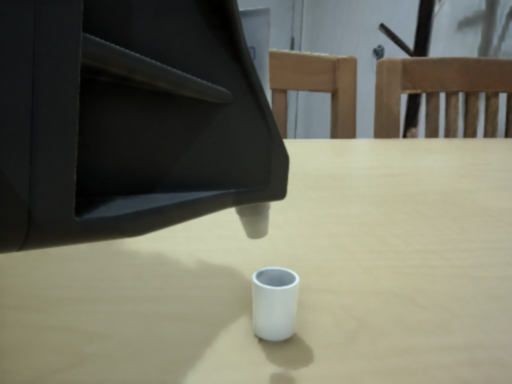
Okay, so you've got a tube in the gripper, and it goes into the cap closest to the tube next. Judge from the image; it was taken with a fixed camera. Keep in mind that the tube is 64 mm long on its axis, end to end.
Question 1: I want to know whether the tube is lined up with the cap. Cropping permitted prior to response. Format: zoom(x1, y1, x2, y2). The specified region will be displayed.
zoom(200, 180, 350, 330)
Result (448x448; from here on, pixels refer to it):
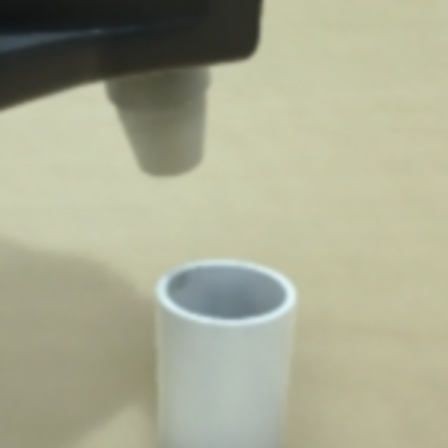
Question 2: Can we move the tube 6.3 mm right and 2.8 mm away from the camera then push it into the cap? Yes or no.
No. Tilt the tube's top 9° right and 11° away from the camera, pivoting on its leading end. Then make that move, and guide it straight in.
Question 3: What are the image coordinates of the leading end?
(171, 162)
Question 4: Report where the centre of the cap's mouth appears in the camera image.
(226, 291)
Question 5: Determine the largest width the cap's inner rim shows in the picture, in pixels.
120
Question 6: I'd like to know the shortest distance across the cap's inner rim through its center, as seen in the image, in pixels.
55
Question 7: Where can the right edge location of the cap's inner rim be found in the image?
(286, 294)
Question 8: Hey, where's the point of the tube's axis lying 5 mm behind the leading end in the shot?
(164, 120)
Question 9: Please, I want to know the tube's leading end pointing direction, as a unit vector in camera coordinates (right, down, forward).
[0.13, 0.89, 0.44]
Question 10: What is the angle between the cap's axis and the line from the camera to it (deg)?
63
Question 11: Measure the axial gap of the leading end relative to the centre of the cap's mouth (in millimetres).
15.5
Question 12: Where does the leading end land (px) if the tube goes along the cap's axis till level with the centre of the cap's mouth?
(166, 300)
